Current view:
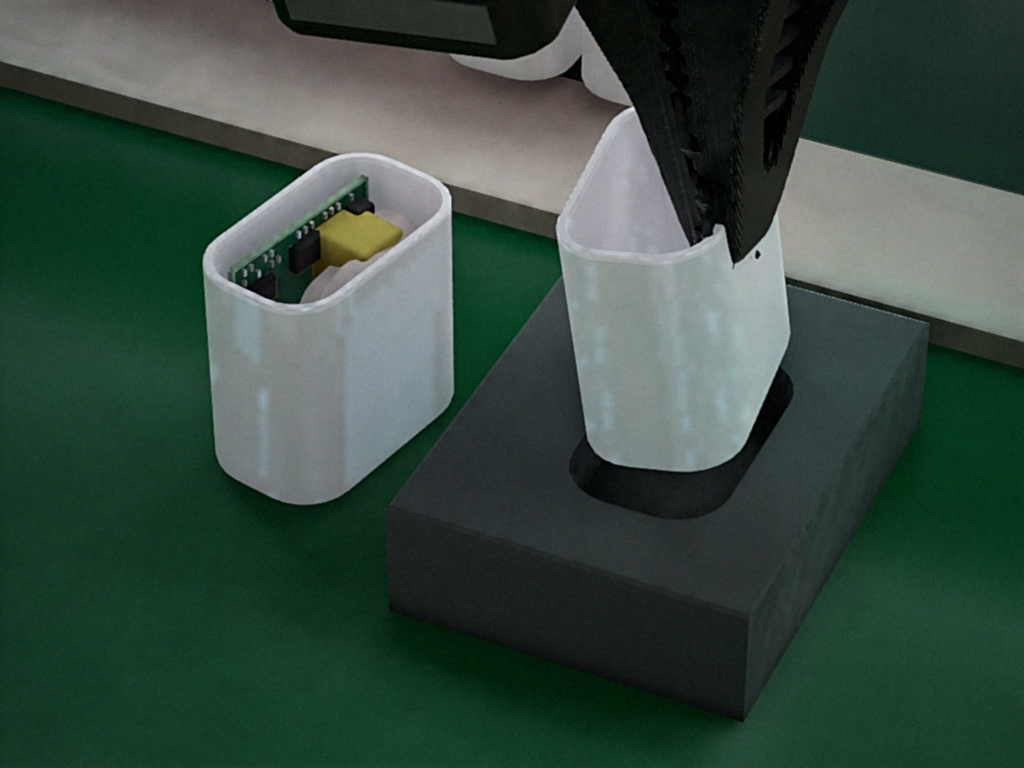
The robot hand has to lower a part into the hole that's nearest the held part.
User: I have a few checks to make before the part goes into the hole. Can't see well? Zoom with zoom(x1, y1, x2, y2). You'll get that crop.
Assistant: zoom(460, 120, 950, 610)
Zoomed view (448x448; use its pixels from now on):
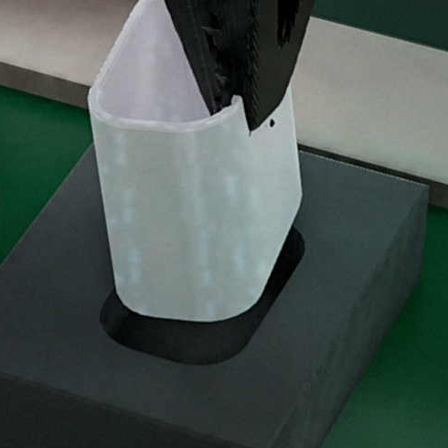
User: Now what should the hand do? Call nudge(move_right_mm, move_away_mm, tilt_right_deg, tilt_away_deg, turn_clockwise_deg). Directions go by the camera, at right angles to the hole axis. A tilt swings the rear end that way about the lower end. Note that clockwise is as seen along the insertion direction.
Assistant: nudge(-1.0, -5.8, 8, -2, 7)
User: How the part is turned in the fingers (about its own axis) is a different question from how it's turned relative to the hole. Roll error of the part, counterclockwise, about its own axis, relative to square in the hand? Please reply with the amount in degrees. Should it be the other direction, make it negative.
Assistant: +6.6
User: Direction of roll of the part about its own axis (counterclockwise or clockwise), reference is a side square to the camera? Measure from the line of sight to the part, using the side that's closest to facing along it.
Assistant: Clockwise
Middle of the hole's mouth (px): (203, 280)
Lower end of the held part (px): (210, 245)
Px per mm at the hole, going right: 5.6
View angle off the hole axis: 50.6°
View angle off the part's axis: 53.2°
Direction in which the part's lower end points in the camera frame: [0.13, 0.80, 0.59]
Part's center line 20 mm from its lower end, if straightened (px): (214, 156)
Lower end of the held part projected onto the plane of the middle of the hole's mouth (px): (210, 260)
